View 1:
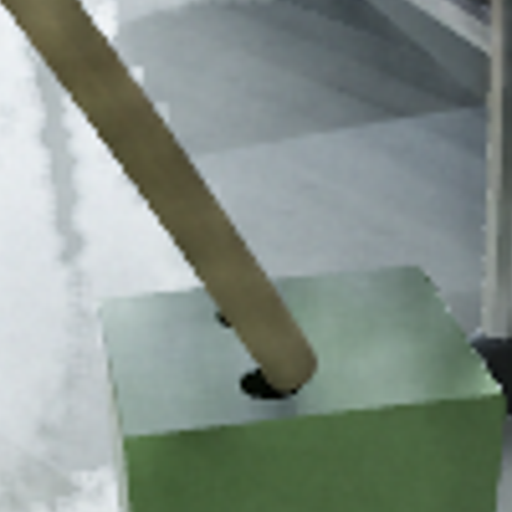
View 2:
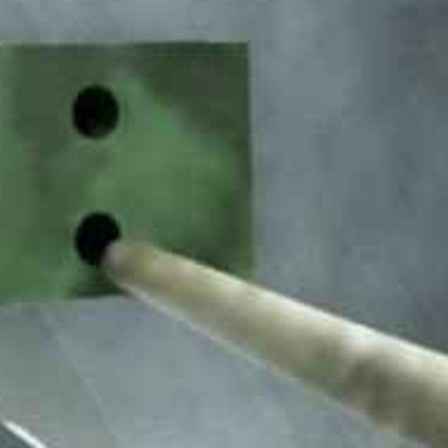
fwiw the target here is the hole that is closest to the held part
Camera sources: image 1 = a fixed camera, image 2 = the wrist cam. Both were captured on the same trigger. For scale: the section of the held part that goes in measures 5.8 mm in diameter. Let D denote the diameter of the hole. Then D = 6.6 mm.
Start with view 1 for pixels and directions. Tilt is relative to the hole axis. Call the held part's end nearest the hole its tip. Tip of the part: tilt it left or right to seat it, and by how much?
Left by 26°

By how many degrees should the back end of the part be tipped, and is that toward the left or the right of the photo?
26°, toward the right.

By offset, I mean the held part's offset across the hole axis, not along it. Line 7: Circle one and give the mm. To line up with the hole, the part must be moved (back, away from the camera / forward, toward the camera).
Back, away from the camera, 2 mm

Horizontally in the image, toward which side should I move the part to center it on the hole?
The left.

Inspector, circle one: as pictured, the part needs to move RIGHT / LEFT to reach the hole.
Left

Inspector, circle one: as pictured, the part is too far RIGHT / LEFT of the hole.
Right

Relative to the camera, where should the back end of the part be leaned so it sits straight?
Away from the camera

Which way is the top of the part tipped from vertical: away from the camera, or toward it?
toward
